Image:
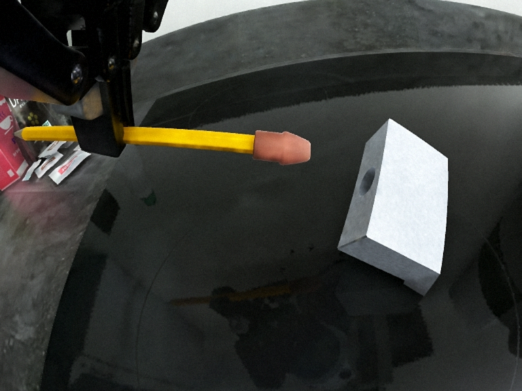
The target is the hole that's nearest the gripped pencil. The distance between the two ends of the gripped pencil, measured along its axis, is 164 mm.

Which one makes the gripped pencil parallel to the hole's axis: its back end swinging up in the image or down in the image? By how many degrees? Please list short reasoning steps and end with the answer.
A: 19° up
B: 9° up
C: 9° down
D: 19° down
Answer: Leading end at (309, 151)
50 mm back along its center line: (186, 138)
If it were straight, that would be at (199, 100)
The difference has a component of 39.9 px down in the image
At about 2.42 px/mm, that's 39.9 / 2.42 = 16.5 mm
Its back end leans asin(16.5 / 50) = 19° that way, so its leading end points up in the image
=> A
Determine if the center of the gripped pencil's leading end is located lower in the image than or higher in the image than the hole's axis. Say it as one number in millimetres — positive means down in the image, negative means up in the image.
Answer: 0.2
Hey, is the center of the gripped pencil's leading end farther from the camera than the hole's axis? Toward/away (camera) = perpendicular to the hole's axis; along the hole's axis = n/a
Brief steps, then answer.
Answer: Leading end at (309, 151), hole at (367, 181)
Gap along the axis ≈ 29.4 mm
Pushed straight in, it lands at (370, 184)
Its miss has a component of 4.5 px closer to the camera
Scale that way ≈ 0.81 px/mm
Offset = 4.5 / 0.81 = 5.6 mm
=> No
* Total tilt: 20°
